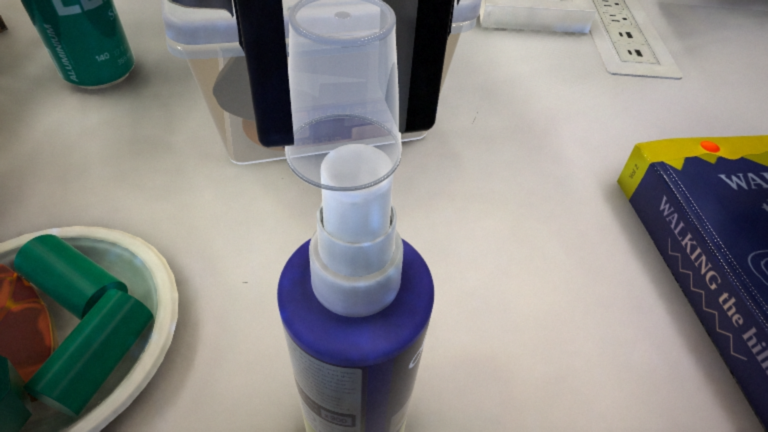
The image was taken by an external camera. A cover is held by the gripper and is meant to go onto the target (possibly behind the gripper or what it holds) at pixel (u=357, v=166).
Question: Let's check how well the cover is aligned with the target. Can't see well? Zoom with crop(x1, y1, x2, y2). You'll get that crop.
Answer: crop(220, 0, 520, 300)
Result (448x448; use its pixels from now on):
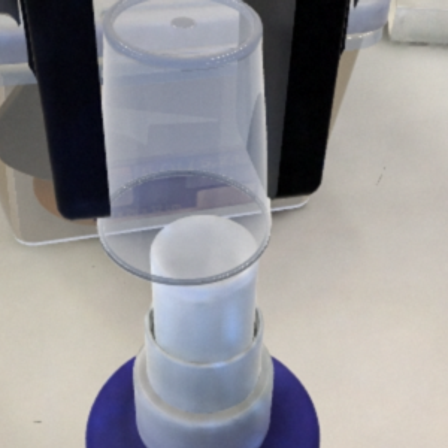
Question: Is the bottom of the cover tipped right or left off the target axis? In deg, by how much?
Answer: left, 1°
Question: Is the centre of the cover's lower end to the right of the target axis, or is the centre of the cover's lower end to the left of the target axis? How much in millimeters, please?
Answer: left, 3 mm
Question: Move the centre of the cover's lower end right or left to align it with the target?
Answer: right
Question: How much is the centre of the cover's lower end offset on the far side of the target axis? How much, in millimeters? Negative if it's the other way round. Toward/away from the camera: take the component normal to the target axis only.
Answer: -3
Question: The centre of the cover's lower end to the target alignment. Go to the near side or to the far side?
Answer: far side
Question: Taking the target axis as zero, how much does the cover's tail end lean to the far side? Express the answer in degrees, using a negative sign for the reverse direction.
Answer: 0
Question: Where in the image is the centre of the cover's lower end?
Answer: [185, 225]
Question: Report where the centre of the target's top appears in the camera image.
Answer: [205, 248]
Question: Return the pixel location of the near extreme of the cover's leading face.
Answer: [184, 287]
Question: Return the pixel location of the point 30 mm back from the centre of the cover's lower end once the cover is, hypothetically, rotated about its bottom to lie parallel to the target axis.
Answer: [181, 34]
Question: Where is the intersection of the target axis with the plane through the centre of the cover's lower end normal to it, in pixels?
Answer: [205, 211]
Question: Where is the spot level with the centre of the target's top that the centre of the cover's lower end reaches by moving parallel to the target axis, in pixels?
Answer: [185, 262]
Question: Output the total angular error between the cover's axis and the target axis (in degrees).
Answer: 1°
